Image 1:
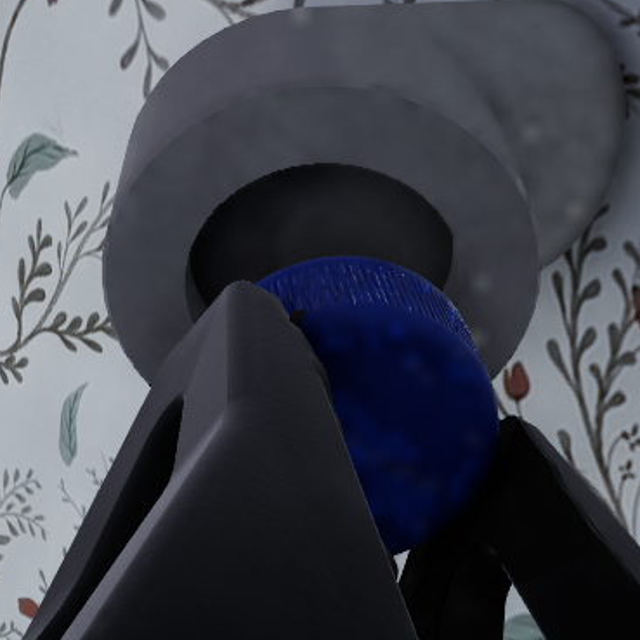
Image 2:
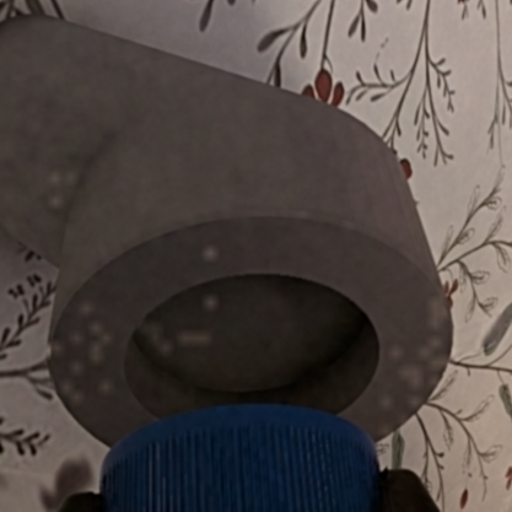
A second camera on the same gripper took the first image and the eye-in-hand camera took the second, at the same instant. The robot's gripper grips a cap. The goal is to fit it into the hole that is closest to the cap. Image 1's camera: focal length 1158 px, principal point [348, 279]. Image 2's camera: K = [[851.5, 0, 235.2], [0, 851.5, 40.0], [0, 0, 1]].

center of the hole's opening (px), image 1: [324, 287]
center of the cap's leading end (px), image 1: [337, 386]
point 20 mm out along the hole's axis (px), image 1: [331, 393]
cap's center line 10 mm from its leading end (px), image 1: [351, 435]
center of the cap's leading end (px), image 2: [239, 468]
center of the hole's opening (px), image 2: [252, 363]
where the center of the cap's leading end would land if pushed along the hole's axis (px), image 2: [232, 354]
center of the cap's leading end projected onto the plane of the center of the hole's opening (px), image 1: [331, 309]
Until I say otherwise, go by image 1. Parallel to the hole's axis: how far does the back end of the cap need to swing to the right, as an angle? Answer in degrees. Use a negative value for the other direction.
-6
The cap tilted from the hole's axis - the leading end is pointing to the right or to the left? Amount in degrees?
left, 6°
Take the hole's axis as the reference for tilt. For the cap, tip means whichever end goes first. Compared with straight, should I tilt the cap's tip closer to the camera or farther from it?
Closer to the camera.
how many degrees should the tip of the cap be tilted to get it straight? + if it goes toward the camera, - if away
+8°
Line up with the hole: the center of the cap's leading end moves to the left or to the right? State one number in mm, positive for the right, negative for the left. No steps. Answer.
-0.6
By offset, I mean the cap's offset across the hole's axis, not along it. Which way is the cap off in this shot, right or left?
It's off to the right.
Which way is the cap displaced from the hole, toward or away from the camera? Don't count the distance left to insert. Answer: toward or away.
away
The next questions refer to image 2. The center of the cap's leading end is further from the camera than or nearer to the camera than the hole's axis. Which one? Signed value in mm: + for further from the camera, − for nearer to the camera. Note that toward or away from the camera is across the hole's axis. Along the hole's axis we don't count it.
-2.1
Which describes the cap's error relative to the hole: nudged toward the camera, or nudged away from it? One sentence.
It's nudged toward the camera.
